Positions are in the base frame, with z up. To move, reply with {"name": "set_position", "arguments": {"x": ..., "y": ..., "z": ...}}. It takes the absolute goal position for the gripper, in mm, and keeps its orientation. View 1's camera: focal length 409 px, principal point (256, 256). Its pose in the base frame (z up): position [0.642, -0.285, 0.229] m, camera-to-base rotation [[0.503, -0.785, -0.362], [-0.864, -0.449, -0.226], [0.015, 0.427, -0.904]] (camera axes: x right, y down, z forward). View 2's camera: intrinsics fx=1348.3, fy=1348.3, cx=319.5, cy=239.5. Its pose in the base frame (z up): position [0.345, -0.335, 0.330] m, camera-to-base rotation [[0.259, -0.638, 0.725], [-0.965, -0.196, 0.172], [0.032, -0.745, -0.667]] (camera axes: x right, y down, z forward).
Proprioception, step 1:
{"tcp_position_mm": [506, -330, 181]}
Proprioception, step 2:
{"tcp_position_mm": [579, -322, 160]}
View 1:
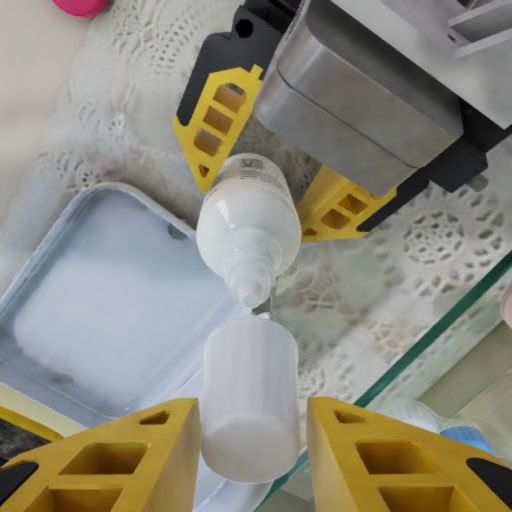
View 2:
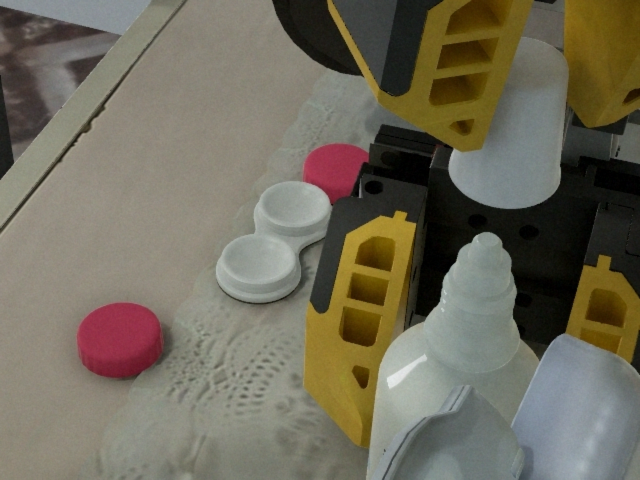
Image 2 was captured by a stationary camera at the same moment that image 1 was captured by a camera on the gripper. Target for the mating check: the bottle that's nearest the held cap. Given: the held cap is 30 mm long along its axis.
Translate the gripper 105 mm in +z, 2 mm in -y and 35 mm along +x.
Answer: {"name": "set_position", "arguments": {"x": 614, "y": -324, "z": 265}}
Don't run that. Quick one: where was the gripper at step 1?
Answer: [506, -330, 181]
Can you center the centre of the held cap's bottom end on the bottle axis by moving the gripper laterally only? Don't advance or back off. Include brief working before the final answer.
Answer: Now at [579, -322, 160]
Move by [3, 1, 0]
x: 579 + 3 = 582
y: -322 + 1 = -321
z: 160 + 0 = 160
Answer: {"name": "set_position", "arguments": {"x": 582, "y": -321, "z": 160}}
